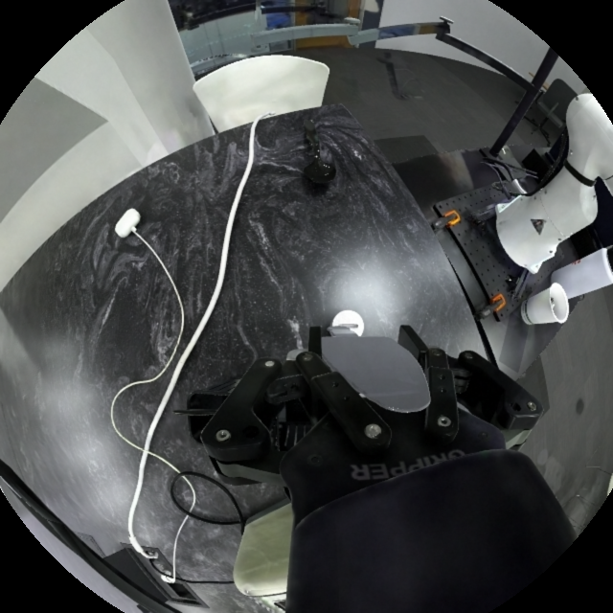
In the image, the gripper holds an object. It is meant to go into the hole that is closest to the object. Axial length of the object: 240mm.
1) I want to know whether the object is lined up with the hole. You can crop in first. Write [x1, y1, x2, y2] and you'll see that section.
[290, 270, 390, 370]
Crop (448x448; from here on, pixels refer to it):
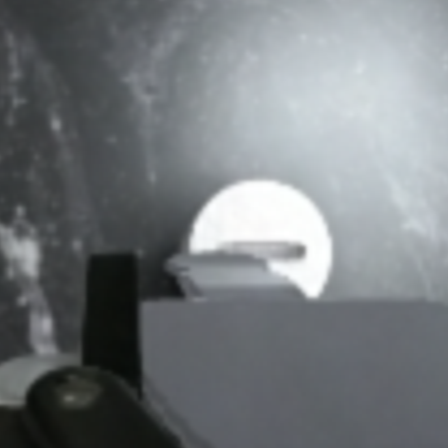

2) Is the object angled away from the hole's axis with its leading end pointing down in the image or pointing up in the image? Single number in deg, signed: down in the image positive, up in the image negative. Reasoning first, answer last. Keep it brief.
Leading end at (210, 255)
50 mm back along its center line: (233, 277)
If it were straight, that would be at (235, 231)
The difference has a component of 44.9 px down in the image
At about 4.16 px/mm, that's 44.9 / 4.16 = 10.8 mm
Its rear end leans asin(10.8 / 50) = 12° that way, so its leading end points up in the image
Answer: -12

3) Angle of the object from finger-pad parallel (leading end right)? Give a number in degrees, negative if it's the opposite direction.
-1

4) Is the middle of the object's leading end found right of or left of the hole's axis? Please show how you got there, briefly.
Leading end at (210, 255), hole at (261, 251)
Gap along the axis ≈ 0.8 mm
Pushed straight in, it lands at (210, 256)
Its miss has a component of 51.2 px left
Scale that way ≈ 3.46 px/mm
Offset = 51.2 / 3.46 = 14.8 mm
Answer: Left

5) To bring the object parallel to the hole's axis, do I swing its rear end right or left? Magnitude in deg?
Right, 1 degree

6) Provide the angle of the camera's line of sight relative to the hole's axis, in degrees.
12 degrees
